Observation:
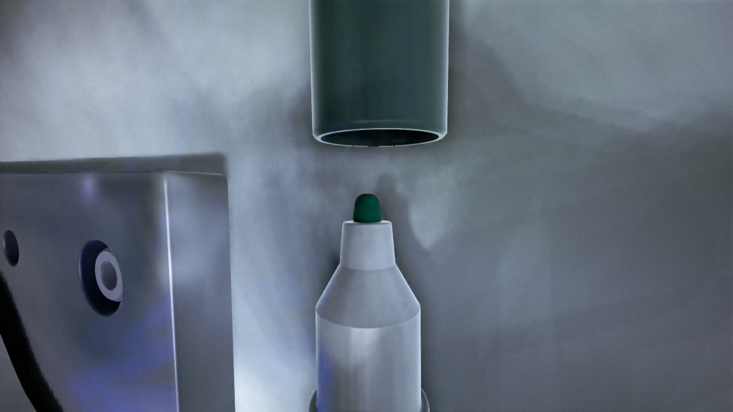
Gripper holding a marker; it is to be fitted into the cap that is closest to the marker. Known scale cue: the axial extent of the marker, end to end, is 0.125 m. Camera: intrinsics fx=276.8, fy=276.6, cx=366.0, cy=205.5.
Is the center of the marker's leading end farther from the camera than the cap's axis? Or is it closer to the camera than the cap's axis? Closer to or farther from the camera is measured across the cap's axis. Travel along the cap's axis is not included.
Farther
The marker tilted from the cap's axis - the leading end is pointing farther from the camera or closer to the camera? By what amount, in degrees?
Farther, 4°
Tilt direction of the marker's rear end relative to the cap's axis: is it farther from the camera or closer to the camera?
Closer
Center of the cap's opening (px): (379, 139)
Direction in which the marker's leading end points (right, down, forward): [-0.01, -1.00, -0.02]
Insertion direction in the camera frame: [-0.01, -1.00, -0.10]
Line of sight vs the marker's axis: 89°
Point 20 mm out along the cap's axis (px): (379, 287)
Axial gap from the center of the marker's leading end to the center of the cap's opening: 7.3 mm
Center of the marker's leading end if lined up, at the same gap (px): (379, 194)
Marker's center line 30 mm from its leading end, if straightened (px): (368, 387)
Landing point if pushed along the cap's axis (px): (366, 142)
